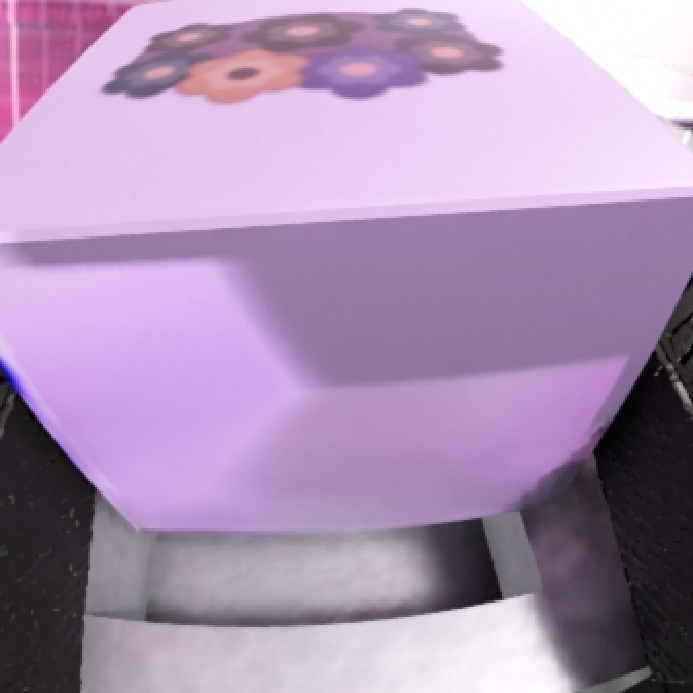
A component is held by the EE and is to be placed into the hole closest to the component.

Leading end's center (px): [336, 370]
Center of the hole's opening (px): [295, 446]
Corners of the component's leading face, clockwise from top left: [187, 265], [473, 245], [558, 504], [138, 534]
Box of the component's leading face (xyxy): [138, 245, 558, 534]
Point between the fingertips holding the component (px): [324, 196]
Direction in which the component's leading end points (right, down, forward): [0.02, 0.79, 0.61]
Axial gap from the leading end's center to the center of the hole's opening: 7.9 mm
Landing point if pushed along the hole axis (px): [340, 398]
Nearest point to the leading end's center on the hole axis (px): [288, 419]
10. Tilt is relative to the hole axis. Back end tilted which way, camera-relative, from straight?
Toward the camera.
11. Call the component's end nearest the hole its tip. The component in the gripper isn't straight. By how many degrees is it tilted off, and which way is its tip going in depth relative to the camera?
9°, tip away from the camera
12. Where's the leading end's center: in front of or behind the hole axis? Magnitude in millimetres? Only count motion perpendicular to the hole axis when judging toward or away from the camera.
9.9 mm behind
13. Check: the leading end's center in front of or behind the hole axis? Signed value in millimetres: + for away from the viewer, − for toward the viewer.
9.9
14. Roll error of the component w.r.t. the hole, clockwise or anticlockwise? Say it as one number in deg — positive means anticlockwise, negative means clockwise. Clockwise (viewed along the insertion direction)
-1
